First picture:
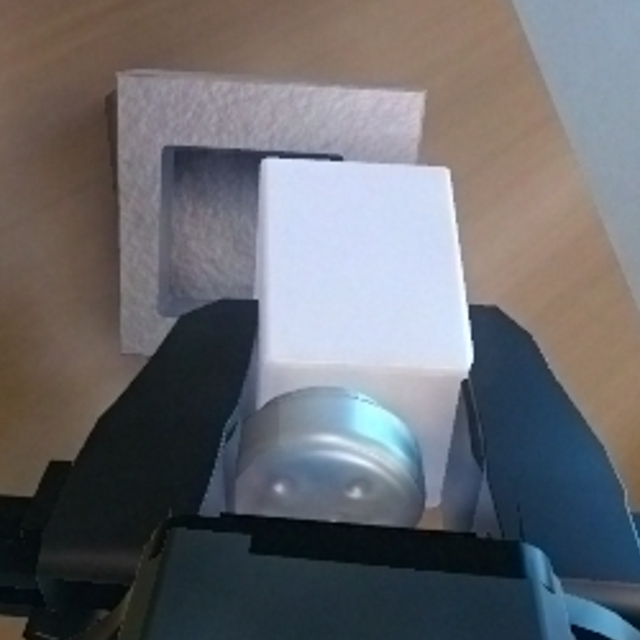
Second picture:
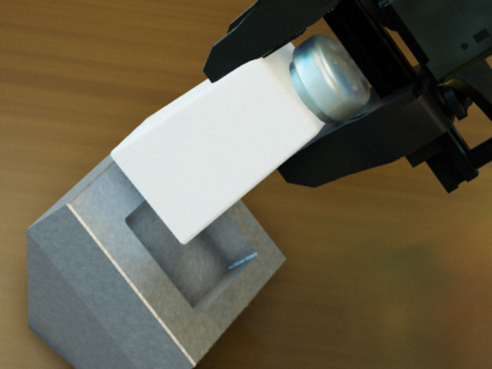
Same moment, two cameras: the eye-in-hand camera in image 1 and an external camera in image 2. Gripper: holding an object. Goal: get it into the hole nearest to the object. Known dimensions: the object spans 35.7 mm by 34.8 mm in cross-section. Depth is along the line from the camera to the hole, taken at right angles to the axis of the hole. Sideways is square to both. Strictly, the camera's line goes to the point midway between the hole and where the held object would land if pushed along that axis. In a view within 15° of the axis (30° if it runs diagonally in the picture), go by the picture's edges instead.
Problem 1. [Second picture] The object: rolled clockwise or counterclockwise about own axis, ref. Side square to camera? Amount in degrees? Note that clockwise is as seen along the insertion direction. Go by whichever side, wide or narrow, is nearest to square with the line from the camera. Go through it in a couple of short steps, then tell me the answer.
Across its leading end, its midline runs from x=126, y=135 to x=200, y=227
Square to the camera, that would run from x=128, y=133 to x=197, y=229
So it's rolled about 7° counterclockwise
Answer: Counterclockwise, 7 deg
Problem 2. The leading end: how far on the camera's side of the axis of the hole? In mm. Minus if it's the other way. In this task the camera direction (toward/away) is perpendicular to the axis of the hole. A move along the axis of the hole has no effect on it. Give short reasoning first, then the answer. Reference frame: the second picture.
The second picture: leading end at x=163, y=181, hole at x=192, y=237
The first picture: leading end at x=345, y=240, hole at x=247, y=238
Let g be the gap along the axis, d the offset away from the second picture's camera, and s the offset downward in the second picture
s ≈ -19.3 mm
In the second picture it looks 0.7 mm out along the axis: 0.72 g + 0.7 d + 0.02 s = 0.7
In the first picture it looks -7.2 mm out along the axis: 0.26 g + 0.95 d + 0.16 s = -7.2
Solving: g = 7.8 mm, d = -6.5 mm
Answer: 6.5
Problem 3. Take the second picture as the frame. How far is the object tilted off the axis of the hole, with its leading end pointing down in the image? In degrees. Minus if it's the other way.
4
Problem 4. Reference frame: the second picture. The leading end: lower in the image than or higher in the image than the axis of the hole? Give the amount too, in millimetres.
Higher, 19.3 mm
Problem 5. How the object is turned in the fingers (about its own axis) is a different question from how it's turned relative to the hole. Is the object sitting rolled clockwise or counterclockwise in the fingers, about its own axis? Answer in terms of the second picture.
Clockwise
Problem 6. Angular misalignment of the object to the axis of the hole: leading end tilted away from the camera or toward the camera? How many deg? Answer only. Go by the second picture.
Toward, 17 deg
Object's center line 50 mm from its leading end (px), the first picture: x=350, y=420
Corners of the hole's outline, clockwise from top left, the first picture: x=157, y=143, x=344, y=154, x=331, y=327, x=157, y=316
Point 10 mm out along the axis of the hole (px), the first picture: x=242, y=250
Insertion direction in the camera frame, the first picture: [0.05, -0.31, 0.95]
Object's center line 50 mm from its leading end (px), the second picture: x=289, y=90
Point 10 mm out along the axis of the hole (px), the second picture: x=213, y=226
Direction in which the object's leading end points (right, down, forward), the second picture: [-0.75, 0.52, 0.41]
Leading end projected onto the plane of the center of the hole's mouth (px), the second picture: x=147, y=191
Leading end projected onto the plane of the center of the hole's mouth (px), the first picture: x=344, y=231
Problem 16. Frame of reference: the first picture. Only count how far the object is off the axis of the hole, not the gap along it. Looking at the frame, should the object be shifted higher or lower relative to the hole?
Lower
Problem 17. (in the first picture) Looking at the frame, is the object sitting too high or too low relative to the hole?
Too high
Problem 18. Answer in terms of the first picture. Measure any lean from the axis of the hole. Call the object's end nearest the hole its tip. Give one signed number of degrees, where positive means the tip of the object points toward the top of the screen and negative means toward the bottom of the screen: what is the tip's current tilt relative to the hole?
18
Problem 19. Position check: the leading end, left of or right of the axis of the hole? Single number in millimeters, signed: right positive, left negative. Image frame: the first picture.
20.3
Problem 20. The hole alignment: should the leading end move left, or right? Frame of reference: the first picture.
Left
